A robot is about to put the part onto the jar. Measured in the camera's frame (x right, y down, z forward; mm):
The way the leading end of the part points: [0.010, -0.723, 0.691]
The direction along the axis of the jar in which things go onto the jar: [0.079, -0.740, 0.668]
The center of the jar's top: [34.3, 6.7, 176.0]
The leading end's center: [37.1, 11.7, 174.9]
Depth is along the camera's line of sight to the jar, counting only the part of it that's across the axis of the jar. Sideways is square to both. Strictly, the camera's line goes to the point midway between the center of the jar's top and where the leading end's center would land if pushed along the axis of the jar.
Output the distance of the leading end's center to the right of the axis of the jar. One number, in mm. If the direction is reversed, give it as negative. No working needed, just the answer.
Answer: 2.6

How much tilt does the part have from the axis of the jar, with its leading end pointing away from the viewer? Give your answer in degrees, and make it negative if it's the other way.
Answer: 1

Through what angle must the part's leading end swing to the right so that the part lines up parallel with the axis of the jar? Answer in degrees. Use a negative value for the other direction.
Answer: 4

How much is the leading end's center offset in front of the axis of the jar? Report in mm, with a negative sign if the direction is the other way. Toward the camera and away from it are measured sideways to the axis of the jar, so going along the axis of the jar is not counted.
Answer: -3.2
